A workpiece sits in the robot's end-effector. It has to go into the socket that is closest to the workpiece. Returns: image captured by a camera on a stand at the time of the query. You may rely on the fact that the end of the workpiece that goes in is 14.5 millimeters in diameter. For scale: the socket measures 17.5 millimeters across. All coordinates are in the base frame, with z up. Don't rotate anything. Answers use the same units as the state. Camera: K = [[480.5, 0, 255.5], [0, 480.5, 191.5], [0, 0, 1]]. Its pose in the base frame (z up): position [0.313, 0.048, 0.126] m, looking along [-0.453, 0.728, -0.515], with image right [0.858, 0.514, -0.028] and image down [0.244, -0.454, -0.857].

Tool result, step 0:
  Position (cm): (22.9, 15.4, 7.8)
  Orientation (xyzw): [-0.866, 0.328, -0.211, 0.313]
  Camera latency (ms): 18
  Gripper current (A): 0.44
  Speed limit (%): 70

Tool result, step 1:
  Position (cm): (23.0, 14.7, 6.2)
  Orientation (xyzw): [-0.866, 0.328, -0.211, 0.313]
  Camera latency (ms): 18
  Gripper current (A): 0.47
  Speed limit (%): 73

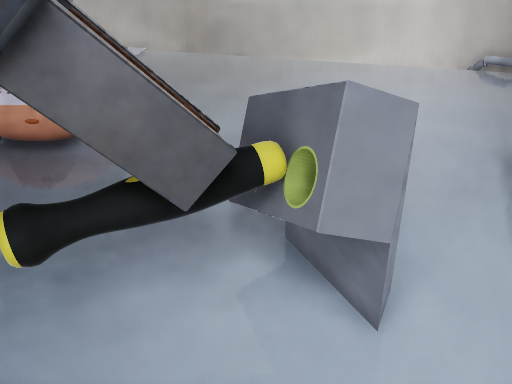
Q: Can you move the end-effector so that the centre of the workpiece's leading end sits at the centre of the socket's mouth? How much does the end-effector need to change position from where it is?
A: (0.9, -0.6, -0.2)
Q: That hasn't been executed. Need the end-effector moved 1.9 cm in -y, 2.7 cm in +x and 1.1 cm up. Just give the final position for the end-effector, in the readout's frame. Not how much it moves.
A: (25.7, 12.8, 7.3)
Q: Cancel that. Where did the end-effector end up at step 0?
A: (22.9, 15.4, 7.8)
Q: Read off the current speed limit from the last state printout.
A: 73%
